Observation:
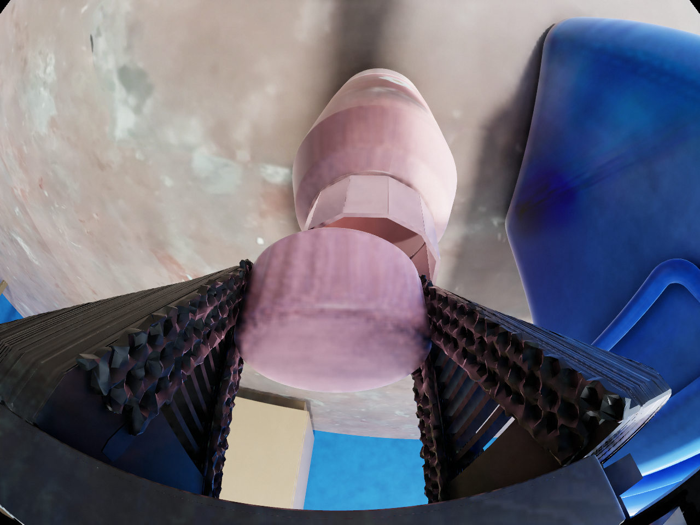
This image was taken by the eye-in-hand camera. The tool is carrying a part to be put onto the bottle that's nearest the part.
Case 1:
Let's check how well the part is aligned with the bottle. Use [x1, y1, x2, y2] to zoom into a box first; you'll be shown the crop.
[190, 130, 550, 490]
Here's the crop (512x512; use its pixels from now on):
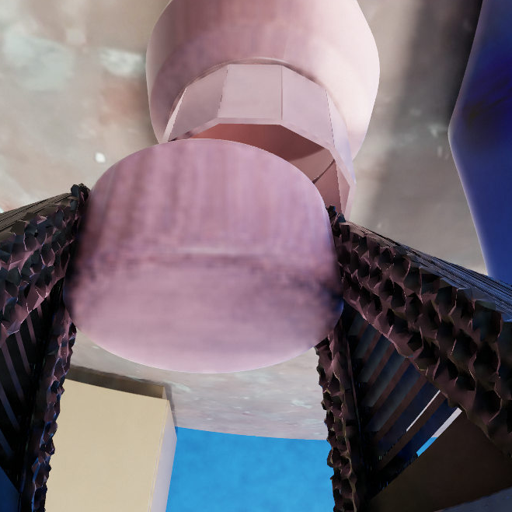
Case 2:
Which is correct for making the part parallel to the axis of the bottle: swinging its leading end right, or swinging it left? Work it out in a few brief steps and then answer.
Leading end at (205, 226)
20 mm back along its center line: (202, 305)
If it were straight, that would be at (191, 304)
The difference has a component of 11.6 px right
At about 5.14 px/mm, that's 11.6 / 5.14 = 2.3 mm
Its back end leans asin(2.3 / 20) = 7° that way, so its leading end points left
Final answer: Right
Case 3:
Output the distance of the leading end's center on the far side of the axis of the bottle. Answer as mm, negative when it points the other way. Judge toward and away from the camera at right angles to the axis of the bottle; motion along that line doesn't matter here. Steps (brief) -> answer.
Leading end at (205, 226), bottle at (251, 201)
Gap along the axis ≈ 6.5 mm
Pushed straight on, it lands at (209, 205)
Its miss has a component of 9.0 px farther from the camera
Scale that way ≈ 2.95 px/mm
Offset = 9.0 / 2.95 = 3.1 mm
Final answer: 3.1
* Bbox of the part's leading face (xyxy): [89, 133, 322, 286]
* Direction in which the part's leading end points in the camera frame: [-0.01, -0.72, 0.70]
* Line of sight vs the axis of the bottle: 47 degrees
